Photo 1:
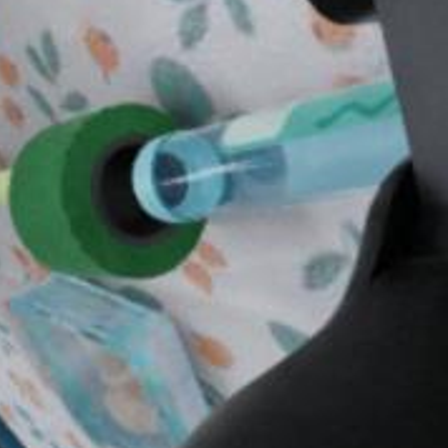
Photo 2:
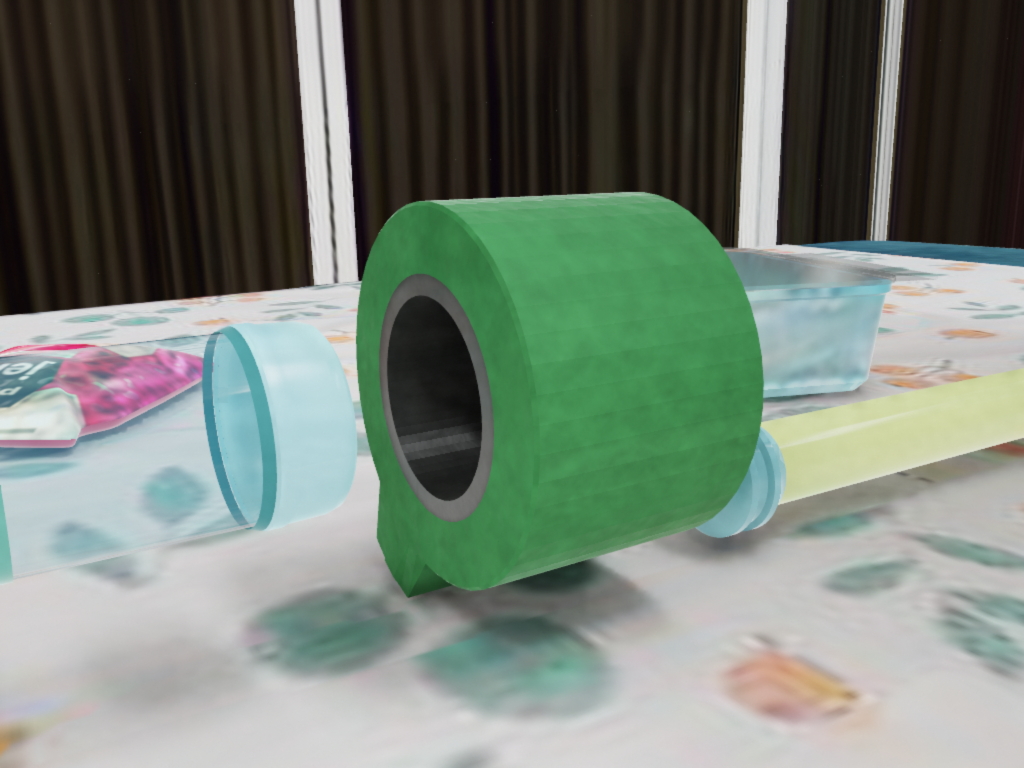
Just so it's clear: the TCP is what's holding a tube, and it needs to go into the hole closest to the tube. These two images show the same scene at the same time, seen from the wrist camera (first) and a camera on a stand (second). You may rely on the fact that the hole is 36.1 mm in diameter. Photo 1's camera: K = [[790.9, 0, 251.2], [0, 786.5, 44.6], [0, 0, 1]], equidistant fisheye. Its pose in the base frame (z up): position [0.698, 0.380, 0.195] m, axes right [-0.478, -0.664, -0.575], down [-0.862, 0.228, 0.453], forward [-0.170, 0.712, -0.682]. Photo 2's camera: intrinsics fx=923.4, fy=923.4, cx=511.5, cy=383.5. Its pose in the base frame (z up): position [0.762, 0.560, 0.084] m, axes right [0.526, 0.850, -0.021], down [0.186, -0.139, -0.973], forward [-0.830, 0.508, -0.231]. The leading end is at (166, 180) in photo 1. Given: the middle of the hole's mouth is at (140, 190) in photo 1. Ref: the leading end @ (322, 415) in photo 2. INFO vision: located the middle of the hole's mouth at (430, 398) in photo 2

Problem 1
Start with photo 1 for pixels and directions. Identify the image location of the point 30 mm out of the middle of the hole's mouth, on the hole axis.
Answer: (188, 183)

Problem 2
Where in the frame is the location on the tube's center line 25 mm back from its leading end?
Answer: (209, 172)

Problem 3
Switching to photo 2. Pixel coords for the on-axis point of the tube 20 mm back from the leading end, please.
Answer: (195, 436)

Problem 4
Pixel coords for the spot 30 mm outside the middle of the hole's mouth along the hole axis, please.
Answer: (260, 426)

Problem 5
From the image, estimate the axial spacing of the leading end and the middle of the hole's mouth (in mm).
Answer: 20.8

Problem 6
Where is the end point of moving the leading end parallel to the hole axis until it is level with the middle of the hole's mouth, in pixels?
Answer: (437, 396)

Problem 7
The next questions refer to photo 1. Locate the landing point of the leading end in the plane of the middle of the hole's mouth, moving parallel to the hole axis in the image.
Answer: (134, 185)

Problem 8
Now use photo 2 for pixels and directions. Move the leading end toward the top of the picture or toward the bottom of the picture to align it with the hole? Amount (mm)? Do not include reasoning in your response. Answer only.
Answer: 0.1 mm down

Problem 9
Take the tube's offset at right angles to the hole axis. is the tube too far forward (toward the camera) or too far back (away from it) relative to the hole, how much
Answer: too far forward, 3.1 mm

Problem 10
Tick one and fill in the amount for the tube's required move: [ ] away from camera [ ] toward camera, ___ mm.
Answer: Away from camera, 3.1 mm
